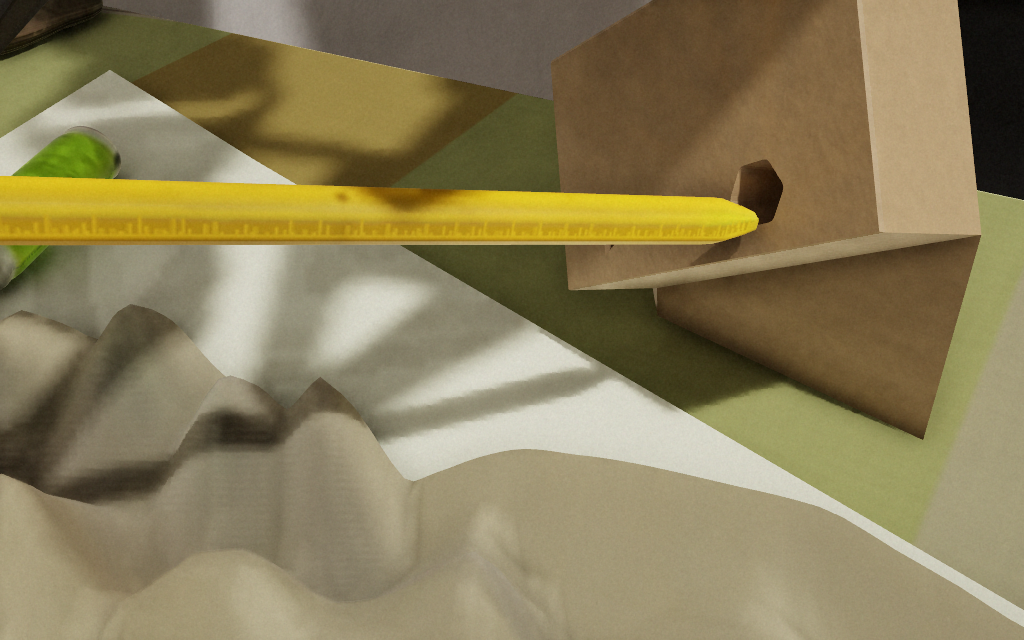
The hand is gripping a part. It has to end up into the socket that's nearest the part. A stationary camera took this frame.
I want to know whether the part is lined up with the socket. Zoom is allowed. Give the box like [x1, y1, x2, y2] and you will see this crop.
[560, 120, 830, 390]
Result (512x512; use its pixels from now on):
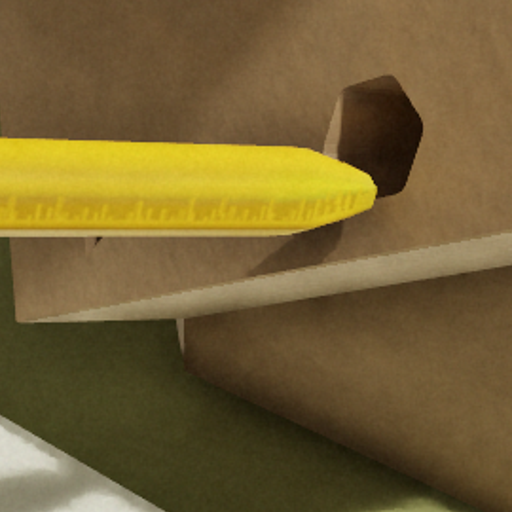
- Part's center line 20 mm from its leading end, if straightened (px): (193, 187)
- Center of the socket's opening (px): (371, 139)
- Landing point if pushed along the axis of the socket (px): (373, 193)
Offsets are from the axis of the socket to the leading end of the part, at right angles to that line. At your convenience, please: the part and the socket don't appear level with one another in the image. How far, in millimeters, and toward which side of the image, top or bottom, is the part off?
Toward the bottom, 5 mm
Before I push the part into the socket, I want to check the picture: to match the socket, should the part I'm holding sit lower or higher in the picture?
higher
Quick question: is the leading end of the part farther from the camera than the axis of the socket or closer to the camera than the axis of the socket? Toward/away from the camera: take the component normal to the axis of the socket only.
Closer
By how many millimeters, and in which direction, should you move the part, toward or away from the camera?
1 mm away from the camera
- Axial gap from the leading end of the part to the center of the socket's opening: 1 mm
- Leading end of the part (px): (366, 193)
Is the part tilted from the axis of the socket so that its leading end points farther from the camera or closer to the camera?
Closer
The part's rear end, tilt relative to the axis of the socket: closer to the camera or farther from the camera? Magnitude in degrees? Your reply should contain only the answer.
6 degrees farther
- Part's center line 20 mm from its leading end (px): (176, 190)
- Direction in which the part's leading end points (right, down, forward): [0.90, -0.04, 0.44]
